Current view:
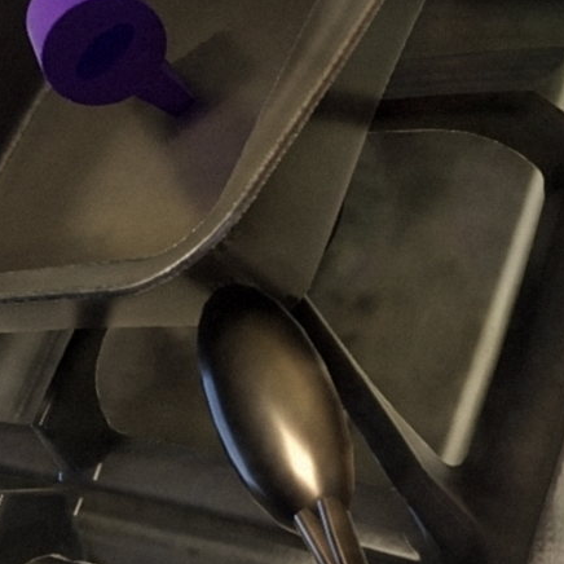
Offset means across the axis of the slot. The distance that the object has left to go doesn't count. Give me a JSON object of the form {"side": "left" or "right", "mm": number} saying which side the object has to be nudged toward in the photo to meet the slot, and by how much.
{"side": "right", "mm": 3.2}
